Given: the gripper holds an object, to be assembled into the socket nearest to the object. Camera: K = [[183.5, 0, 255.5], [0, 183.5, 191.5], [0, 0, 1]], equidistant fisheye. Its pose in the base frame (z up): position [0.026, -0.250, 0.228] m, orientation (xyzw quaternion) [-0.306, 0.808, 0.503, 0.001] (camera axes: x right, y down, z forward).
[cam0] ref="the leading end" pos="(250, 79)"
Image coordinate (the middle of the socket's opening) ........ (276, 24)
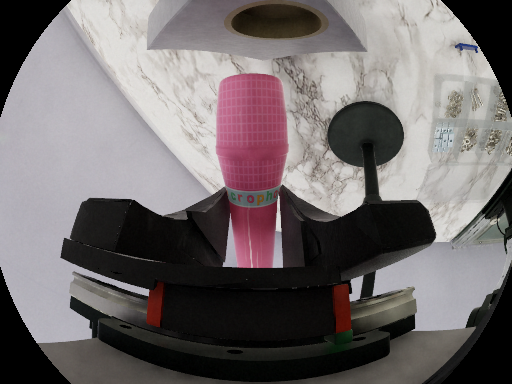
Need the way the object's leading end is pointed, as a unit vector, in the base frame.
[0.59, -0.59, -0.56]
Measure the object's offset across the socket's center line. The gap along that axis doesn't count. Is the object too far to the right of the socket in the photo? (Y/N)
N
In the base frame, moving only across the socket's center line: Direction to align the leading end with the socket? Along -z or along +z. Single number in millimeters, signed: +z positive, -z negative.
19.9
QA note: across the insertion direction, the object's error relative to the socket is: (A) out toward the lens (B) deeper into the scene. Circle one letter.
B
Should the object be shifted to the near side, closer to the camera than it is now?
Yes
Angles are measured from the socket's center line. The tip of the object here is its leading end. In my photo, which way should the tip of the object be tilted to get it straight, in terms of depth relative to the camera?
Toward the camera
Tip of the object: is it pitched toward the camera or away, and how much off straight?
Away, 4°
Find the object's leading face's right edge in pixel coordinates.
(281, 79)
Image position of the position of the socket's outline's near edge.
(280, 4)
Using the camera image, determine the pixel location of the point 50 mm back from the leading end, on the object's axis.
(252, 154)
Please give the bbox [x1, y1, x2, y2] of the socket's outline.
[231, 4, 321, 38]
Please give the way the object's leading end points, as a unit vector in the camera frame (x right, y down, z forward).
[-0.02, -0.92, -0.38]
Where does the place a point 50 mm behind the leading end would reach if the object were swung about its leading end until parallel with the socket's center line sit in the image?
(252, 153)
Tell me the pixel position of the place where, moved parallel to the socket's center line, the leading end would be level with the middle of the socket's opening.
(249, 42)
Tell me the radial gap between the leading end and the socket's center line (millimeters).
32.9 mm
